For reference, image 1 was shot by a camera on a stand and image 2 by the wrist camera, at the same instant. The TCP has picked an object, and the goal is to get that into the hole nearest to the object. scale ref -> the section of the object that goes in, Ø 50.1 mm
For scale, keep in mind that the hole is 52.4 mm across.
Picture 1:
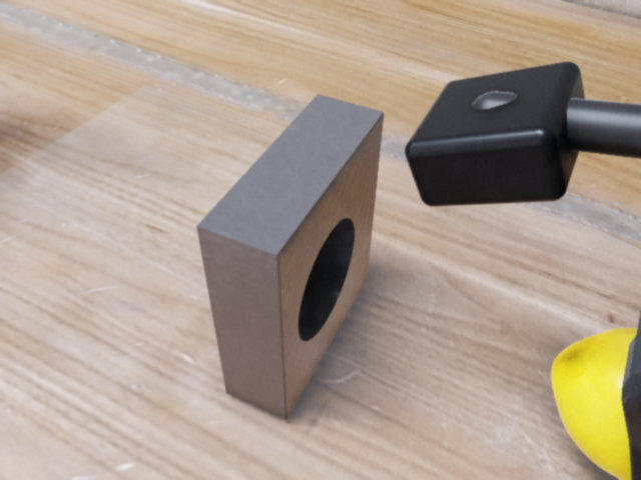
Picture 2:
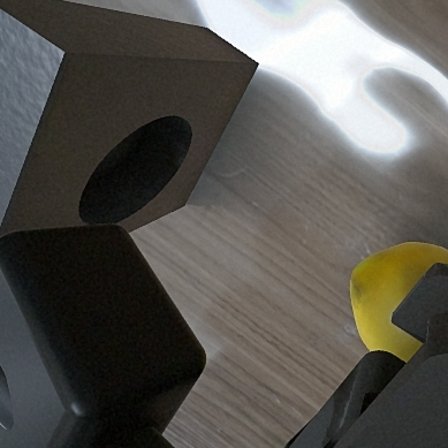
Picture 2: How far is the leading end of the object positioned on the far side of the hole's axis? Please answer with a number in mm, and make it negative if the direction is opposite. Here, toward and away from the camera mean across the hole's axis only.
3
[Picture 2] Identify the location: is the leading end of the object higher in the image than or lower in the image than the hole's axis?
Higher
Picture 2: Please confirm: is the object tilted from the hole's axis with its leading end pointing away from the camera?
No
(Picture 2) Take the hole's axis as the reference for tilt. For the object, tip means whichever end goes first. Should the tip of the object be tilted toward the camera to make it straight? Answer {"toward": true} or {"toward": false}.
{"toward": false}
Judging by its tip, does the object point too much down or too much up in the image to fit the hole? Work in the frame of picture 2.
down
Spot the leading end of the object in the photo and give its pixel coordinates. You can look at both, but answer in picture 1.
(554, 360)
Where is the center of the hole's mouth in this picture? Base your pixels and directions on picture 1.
(328, 279)
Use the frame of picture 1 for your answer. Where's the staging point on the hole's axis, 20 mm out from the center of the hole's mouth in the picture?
(374, 297)
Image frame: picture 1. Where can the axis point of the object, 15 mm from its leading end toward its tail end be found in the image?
(592, 379)
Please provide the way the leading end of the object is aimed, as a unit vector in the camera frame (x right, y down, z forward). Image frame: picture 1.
[-0.88, -0.45, 0.17]
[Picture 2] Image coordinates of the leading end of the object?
(353, 270)
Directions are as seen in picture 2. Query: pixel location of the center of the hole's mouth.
(142, 171)
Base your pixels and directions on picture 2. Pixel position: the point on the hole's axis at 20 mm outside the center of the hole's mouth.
(185, 200)
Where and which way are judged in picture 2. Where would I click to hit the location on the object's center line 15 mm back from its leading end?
(383, 287)
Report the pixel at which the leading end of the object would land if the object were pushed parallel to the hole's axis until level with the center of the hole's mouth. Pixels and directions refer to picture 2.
(169, 147)
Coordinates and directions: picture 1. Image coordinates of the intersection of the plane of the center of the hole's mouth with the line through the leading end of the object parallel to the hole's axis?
(337, 280)
